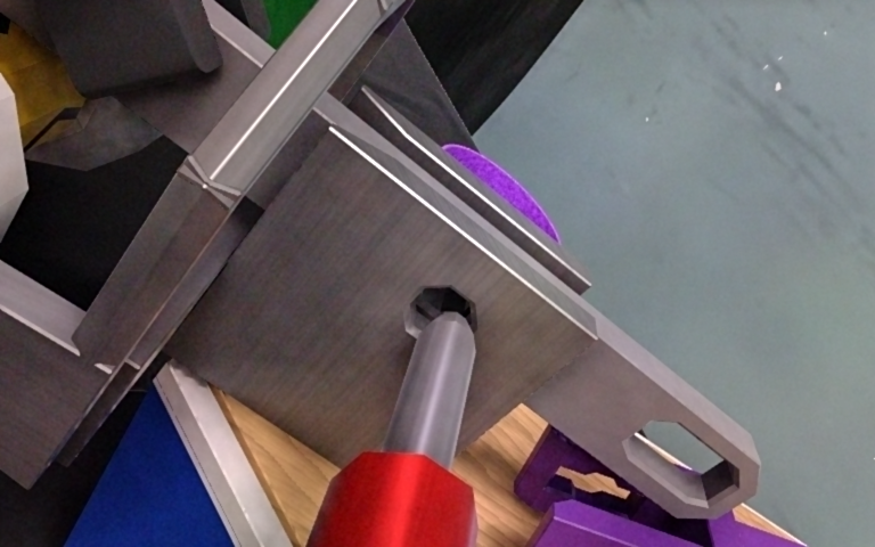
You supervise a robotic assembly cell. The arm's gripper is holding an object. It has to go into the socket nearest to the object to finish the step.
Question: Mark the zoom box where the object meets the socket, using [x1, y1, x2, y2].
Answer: [340, 250, 570, 480]
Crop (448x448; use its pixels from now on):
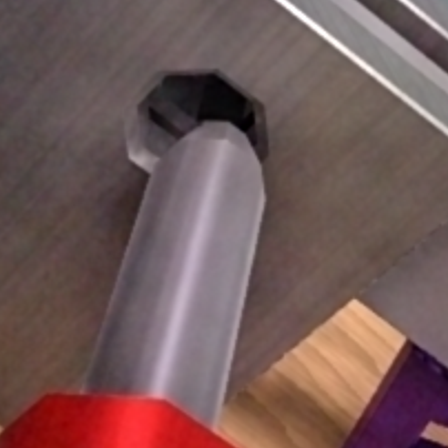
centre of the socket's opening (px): [196, 131]
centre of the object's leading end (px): [220, 141]
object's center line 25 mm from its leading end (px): [156, 382]
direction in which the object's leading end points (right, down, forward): [0.18, -0.55, 0.82]
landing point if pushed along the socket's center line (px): [222, 132]
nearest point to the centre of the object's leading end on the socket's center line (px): [194, 140]
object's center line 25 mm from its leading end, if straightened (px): [173, 364]
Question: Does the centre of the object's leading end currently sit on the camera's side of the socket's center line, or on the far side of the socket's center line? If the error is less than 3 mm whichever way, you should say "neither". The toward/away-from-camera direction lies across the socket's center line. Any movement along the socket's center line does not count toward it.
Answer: neither
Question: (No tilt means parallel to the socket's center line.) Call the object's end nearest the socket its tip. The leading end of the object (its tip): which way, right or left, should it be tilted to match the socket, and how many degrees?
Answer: Left, 1.7°
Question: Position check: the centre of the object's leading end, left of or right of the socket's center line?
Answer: right
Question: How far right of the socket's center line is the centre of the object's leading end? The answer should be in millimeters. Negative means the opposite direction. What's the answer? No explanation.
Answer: 2
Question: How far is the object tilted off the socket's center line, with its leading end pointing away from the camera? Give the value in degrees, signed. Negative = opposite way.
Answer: -4.4
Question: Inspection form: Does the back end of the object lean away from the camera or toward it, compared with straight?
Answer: The back end leans 4.4° away from the camera.
